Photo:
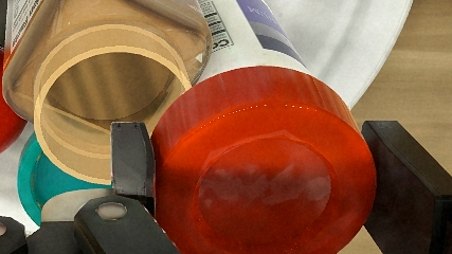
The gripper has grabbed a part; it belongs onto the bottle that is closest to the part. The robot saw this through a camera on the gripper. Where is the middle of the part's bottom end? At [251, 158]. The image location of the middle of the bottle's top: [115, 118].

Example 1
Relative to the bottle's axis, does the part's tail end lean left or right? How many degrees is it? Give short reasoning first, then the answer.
Leading end at [251, 158]
10 mm back along its center line: [261, 187]
If it were straight, that would be at [264, 187]
The difference has a component of 2.6 px left
At about 5.13 px/mm, that's 2.6 / 5.13 = 0.5 mm
Its tail end leans asin(0.5 / 10) = 3° that way, so its leading end points right
So: 3° left

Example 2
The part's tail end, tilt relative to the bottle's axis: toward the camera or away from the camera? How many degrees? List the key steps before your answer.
Leading end at [251, 158]
10 mm back along its center line: [261, 187]
If it were straight, that would be at [264, 187]
The difference has a component of 0.8 px toward the camera
At about 4.0 px/mm, that's 0.8 / 4.0 = 0.2 mm
Its tail end leans asin(0.2 / 10) = 1° that way, so its leading end points away from the camera
So: 1° toward

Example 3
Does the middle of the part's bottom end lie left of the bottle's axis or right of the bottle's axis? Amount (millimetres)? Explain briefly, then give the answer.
Leading end at [251, 158], bottle at [115, 118]
Gap along the axis ≈ 19.6 mm
Pushed straight on, it lands at [231, 110]
Its miss has a component of 112.8 px right
Scale that way ≈ 4.41 px/mm
Offset = 112.8 / 4.41 = 25.6 mm
So: 25.6 mm right

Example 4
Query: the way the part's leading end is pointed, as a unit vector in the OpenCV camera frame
[-0.04, -0.49, 0.87]

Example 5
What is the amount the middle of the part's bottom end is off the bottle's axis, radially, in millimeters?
26.4
